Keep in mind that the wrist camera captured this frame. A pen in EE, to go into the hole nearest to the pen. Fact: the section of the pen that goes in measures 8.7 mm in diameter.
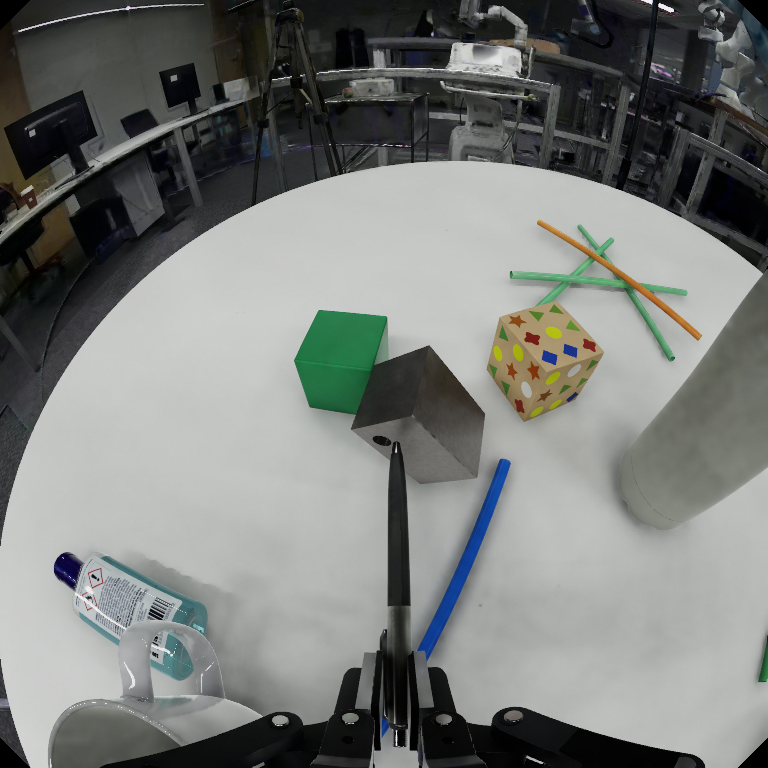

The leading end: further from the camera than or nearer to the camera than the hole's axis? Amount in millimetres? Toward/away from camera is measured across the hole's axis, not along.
8.8 mm nearer
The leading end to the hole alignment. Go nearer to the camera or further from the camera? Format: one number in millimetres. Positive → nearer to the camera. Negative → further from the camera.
-8.8
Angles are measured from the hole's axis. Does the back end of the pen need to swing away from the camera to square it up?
Yes
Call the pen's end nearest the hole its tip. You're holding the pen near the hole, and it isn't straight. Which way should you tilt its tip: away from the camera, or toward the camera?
toward
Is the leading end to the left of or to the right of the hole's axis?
Right
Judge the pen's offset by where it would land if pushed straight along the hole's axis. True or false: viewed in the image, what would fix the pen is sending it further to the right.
False
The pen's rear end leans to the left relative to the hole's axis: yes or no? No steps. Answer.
No
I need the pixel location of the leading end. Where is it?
(396, 442)
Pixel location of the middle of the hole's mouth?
(381, 440)
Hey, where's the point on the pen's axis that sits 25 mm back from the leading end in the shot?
(397, 489)
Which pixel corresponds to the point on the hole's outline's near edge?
(383, 436)
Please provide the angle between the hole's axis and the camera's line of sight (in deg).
62
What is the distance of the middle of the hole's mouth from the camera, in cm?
18.3 cm
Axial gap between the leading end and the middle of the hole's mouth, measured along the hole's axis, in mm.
3.4 mm
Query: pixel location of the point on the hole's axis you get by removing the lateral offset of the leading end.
(380, 446)
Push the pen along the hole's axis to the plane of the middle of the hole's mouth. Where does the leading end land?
(398, 436)
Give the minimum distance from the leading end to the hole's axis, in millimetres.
11.3
